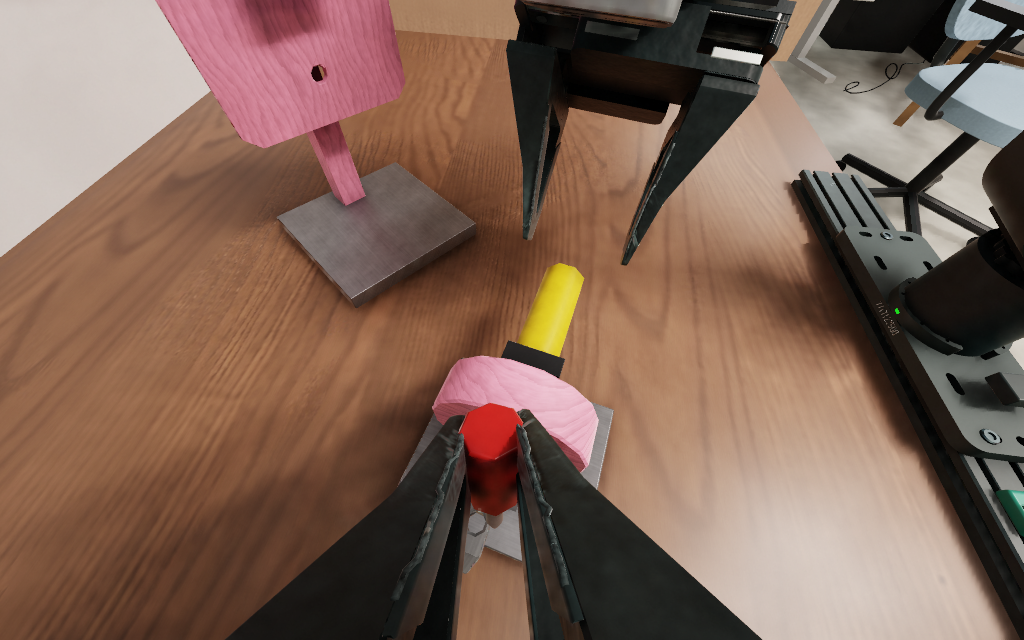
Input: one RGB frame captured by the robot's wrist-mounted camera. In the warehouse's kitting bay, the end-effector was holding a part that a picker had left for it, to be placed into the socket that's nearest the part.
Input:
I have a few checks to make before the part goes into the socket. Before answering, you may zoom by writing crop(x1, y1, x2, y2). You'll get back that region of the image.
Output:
crop(440, 480, 540, 580)
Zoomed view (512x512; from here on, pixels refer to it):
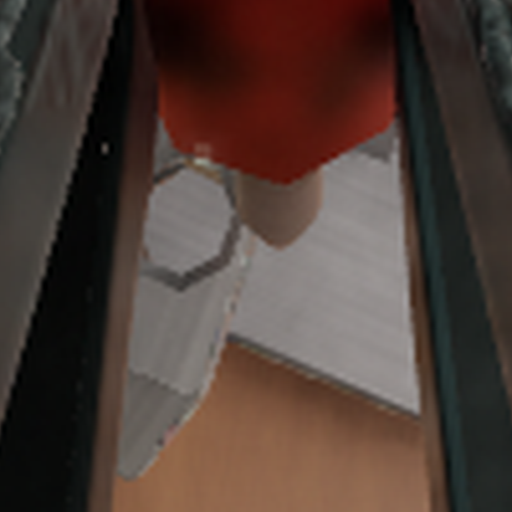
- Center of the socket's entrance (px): [181, 213]
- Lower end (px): [280, 229]
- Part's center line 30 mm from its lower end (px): [275, 14]
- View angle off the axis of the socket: 5 degrees
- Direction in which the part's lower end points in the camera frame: [-0.02, 0.76, 0.65]

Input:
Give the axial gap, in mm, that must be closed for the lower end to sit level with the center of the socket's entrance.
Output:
Unclear from nearly end-on: probably 7 to 24 mm. A side view would help.
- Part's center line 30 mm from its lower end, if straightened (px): [275, 183]
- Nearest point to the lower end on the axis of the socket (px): [168, 192]
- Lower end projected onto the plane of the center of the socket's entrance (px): [282, 246]

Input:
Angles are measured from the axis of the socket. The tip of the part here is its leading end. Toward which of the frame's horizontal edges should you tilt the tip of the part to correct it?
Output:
Toward the top edge

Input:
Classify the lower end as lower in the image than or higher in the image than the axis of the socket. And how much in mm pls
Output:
Lower, 2.1 mm

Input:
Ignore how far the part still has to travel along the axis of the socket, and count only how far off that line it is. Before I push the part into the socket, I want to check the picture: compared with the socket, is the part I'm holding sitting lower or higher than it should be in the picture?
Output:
lower
